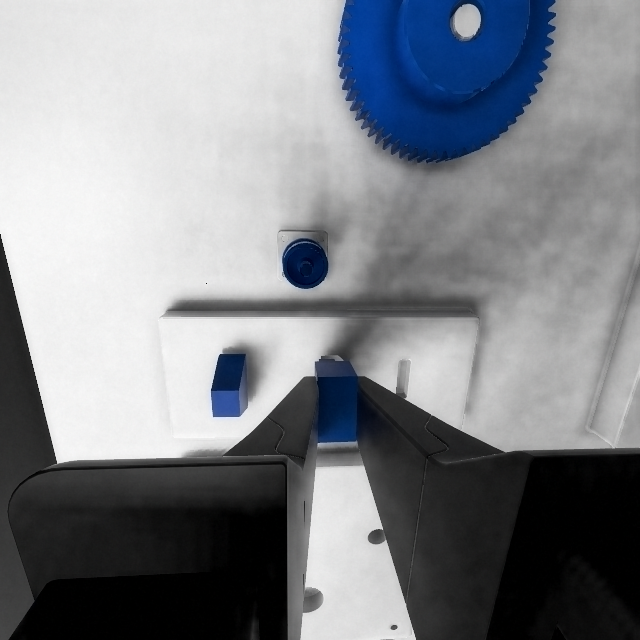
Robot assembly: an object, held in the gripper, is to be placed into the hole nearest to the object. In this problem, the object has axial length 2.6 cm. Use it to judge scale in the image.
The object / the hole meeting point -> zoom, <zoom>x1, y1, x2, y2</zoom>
<zoom>250, 320, 380, 450</zoom>
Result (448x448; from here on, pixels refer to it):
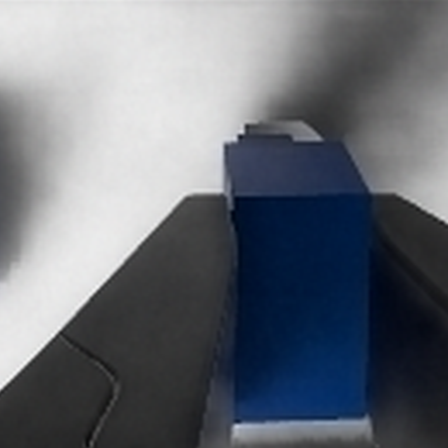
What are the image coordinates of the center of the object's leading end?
(272, 206)
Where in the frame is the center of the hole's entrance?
(289, 200)
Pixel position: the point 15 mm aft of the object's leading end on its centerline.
(287, 260)
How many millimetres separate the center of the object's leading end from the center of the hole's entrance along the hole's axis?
1 mm
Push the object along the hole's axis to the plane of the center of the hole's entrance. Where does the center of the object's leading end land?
(271, 201)
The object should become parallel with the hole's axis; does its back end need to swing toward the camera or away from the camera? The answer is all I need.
Away
